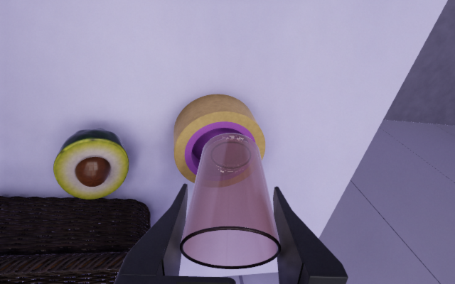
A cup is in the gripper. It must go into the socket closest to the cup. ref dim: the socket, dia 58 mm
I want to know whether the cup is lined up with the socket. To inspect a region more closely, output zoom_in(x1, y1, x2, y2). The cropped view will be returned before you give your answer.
zoom_in(150, 70, 360, 280)
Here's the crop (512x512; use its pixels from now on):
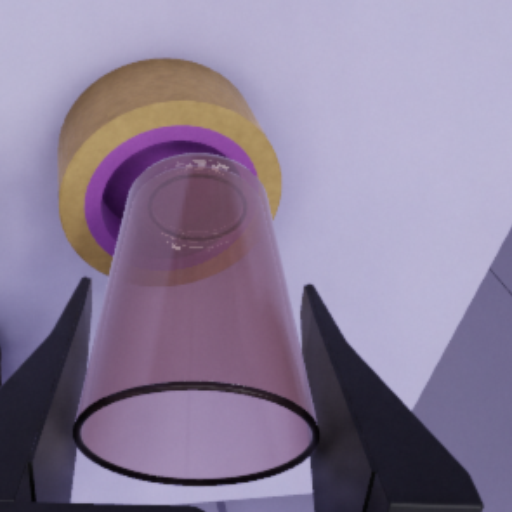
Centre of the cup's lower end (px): (197, 197)
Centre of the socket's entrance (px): (173, 203)
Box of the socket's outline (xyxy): [101, 140, 243, 258]
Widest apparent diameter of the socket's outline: 144 px
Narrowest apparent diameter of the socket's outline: 116 px
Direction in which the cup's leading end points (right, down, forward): [0.02, -0.71, 0.70]
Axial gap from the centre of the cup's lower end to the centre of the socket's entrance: 7 mm
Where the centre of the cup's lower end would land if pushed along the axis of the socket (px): (194, 187)
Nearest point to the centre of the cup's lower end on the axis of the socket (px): (176, 214)

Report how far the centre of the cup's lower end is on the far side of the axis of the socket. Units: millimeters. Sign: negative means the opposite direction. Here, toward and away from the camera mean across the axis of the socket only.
-5

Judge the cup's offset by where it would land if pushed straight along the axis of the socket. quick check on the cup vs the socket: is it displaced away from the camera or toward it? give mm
toward the camera, 5 mm

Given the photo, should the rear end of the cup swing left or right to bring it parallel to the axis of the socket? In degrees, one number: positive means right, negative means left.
14

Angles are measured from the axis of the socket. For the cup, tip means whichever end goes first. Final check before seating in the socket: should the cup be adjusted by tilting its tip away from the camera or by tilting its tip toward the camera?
It should be adjusted by tilting its tip 9° away from the camera.

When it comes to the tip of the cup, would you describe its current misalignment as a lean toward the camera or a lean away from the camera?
Toward
